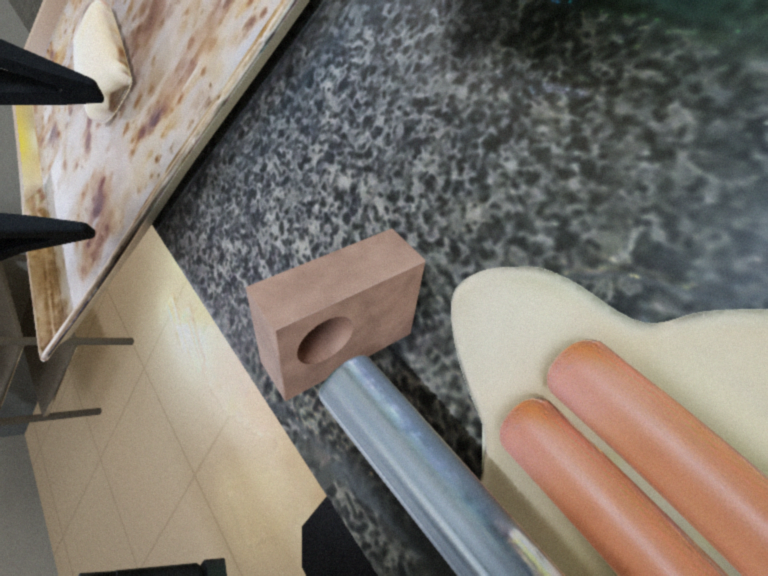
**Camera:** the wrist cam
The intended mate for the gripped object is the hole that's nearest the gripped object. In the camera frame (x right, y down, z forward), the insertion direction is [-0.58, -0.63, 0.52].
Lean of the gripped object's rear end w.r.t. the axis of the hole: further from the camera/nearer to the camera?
Further
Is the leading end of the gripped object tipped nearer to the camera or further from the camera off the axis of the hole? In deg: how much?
Nearer, 4 deg
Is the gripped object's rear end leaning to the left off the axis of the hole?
No
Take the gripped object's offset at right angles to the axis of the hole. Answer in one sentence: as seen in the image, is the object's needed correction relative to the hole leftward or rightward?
Its needed correction is rightward.
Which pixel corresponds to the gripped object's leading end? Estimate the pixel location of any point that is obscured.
[344, 377]
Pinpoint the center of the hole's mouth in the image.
[326, 340]
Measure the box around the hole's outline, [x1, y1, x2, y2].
[297, 316, 353, 364]
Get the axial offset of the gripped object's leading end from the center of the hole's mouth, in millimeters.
17.3 mm
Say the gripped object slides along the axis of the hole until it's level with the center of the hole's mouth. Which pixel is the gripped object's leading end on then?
[320, 345]
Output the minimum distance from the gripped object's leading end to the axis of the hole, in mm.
2.7 mm
